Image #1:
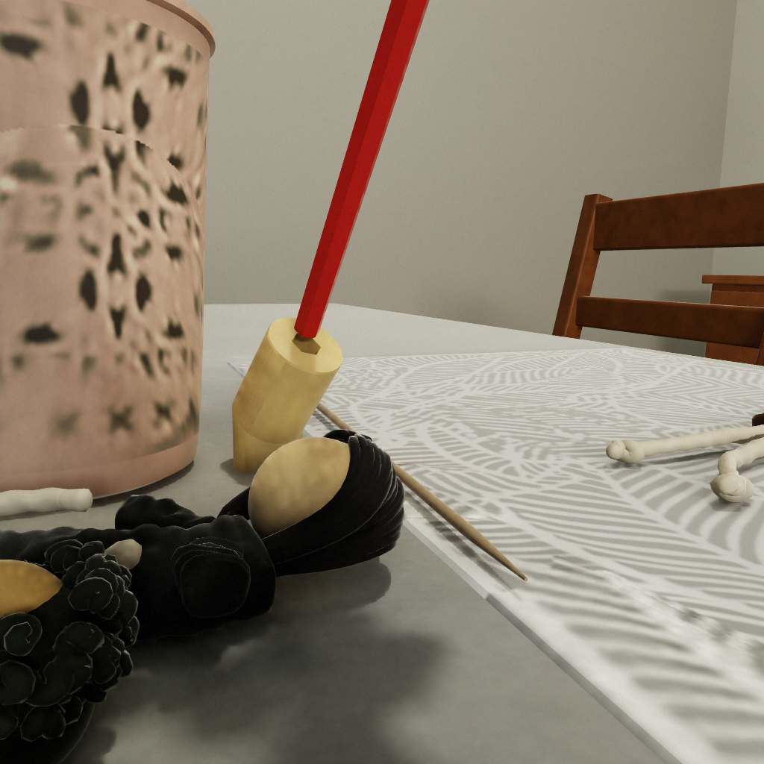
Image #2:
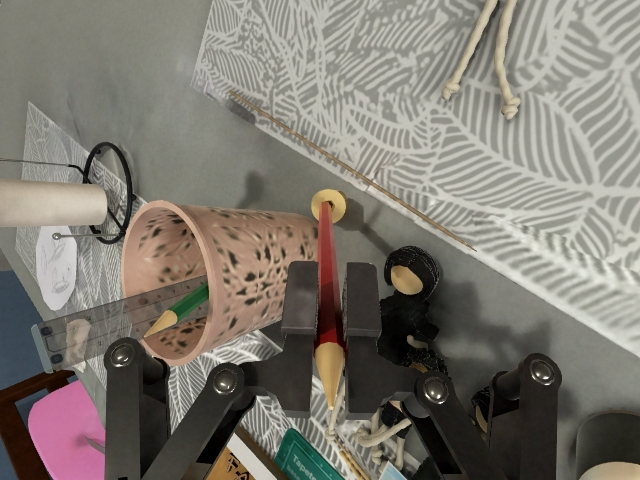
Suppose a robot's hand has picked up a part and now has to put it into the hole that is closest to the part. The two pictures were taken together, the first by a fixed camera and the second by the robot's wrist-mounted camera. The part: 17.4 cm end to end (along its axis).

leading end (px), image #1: (306,330)
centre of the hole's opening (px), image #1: (306,344)
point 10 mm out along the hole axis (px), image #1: (321,317)
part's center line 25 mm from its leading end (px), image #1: (329,257)
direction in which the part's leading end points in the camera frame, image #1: [-0.31, 0.68, 0.66]
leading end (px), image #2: (325,206)
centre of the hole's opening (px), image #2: (328,206)
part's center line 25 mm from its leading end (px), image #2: (325,215)
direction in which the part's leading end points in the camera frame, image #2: [0.01, -0.30, 0.95]
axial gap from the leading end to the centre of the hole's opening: 2.7 mm
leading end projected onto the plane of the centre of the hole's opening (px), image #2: (324,206)
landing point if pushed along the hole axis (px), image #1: (302,338)
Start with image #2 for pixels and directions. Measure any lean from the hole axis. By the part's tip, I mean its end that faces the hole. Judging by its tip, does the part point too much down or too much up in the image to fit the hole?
up
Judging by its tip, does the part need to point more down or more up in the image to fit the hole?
down
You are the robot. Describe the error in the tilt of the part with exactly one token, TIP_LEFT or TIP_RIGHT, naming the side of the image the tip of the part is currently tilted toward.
TIP_RIGHT
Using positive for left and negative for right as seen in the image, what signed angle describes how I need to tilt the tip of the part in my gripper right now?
2°
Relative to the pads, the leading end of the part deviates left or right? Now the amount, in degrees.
1 deg left
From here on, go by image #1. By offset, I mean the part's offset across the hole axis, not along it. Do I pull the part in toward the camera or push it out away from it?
Pull it in toward the camera, 1.7 mm.
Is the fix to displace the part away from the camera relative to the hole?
No
